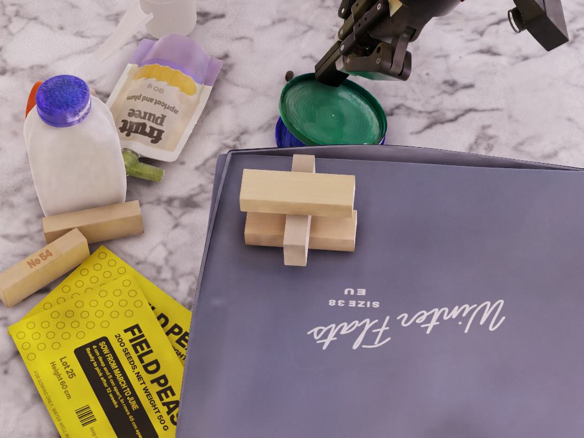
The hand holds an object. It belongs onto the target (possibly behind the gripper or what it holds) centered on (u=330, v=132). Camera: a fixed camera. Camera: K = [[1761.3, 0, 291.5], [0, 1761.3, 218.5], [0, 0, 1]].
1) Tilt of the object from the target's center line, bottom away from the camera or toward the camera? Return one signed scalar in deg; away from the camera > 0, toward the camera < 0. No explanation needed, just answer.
-7.5
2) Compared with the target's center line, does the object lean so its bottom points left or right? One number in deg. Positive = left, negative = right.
17.9
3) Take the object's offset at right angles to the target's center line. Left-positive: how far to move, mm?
1.3 mm
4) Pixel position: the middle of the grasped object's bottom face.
[331, 117]
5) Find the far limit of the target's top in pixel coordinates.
[329, 89]
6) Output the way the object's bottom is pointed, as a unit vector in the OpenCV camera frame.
[-0.28, 0.65, 0.71]
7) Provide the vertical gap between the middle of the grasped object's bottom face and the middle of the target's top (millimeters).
19.1 mm
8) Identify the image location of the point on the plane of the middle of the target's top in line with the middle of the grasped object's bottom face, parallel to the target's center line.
[331, 132]
